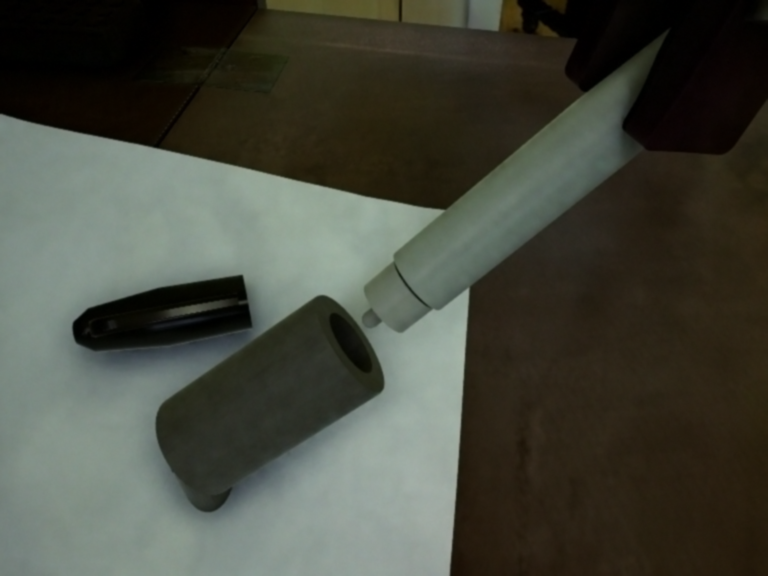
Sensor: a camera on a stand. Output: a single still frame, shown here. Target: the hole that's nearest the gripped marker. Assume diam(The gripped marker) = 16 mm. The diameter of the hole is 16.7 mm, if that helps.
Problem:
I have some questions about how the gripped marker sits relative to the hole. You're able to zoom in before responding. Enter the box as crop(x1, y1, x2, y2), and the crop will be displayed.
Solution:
crop(220, 50, 610, 440)
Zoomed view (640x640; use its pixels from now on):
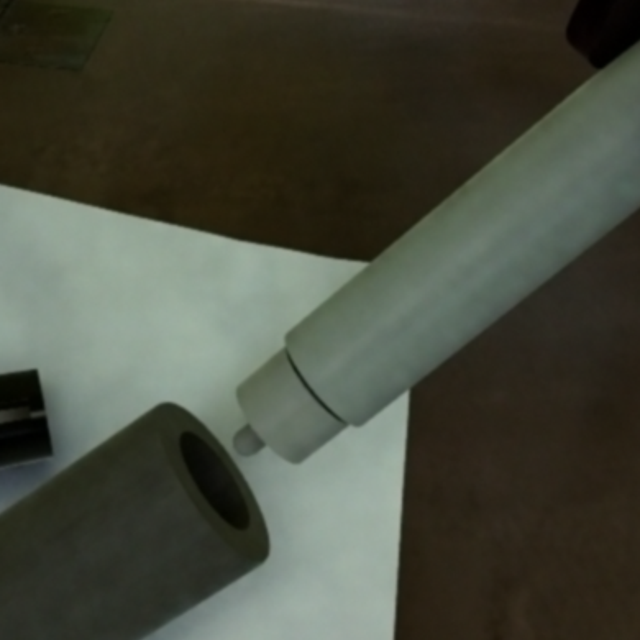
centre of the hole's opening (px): (215, 480)
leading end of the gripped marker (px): (236, 450)
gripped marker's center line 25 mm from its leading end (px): (375, 339)
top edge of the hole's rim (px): (183, 431)
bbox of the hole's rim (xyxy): [179, 431, 249, 530]
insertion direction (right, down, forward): [-0.81, 0.55, 0.21]
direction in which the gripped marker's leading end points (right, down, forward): [-0.74, 0.60, 0.31]
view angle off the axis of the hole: 72 deg
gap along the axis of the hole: 6 mm
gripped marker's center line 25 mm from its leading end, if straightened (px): (387, 350)
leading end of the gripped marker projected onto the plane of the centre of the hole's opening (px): (202, 473)
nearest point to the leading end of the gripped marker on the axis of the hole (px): (248, 458)
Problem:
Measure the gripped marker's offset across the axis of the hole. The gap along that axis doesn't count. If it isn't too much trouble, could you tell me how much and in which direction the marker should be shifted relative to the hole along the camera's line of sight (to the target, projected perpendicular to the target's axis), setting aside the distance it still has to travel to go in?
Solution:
3 mm away from the camera
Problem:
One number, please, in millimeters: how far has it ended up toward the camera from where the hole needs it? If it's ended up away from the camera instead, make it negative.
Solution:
+3 mm
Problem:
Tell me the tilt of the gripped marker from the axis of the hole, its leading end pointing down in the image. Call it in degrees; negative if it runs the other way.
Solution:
5
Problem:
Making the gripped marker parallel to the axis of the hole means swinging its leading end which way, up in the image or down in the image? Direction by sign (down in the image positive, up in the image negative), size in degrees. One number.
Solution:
-5
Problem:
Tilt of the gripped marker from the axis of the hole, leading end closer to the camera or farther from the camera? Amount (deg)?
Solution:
6 deg farther
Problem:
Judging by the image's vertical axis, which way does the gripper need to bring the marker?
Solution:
Down
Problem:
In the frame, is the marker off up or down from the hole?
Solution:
up
